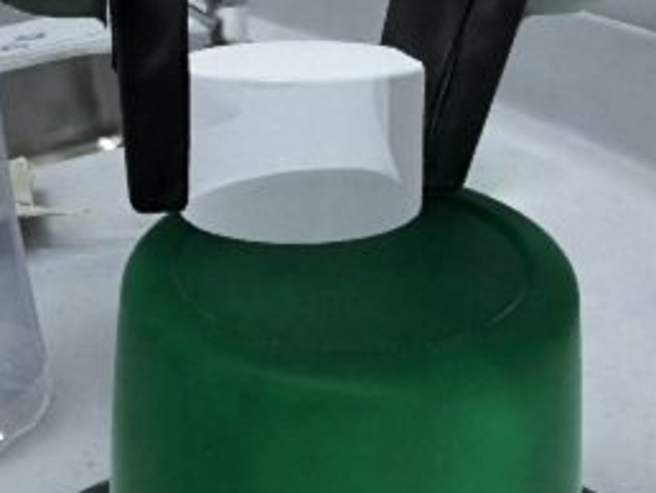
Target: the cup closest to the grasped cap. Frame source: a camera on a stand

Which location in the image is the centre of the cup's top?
(351, 253)
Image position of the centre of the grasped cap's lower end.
(300, 199)
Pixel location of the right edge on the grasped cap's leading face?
(420, 200)
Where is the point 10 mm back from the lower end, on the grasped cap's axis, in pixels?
(300, 120)
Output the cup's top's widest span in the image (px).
459
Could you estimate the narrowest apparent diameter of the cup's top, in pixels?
227
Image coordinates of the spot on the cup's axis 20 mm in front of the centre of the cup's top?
(356, 80)
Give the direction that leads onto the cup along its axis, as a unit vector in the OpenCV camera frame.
[-0.04, 0.81, 0.58]
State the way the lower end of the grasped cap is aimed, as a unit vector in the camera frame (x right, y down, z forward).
[-0.04, 0.87, 0.50]
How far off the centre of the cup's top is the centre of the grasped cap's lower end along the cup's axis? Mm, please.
2 mm
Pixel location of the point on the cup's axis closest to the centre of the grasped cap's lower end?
(351, 240)
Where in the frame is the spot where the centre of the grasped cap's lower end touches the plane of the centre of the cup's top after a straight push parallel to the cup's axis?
(300, 211)
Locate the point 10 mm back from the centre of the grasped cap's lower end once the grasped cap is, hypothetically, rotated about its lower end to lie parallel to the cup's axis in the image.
(300, 122)
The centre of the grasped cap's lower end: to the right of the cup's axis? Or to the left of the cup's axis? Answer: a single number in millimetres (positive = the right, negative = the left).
-6
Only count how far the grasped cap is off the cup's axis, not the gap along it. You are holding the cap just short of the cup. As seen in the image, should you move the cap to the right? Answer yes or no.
Yes
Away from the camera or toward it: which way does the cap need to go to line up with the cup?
toward
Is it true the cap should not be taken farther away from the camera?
Yes
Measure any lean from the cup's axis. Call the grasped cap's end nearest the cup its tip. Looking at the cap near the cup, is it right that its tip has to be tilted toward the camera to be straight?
No
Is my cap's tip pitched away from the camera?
No.
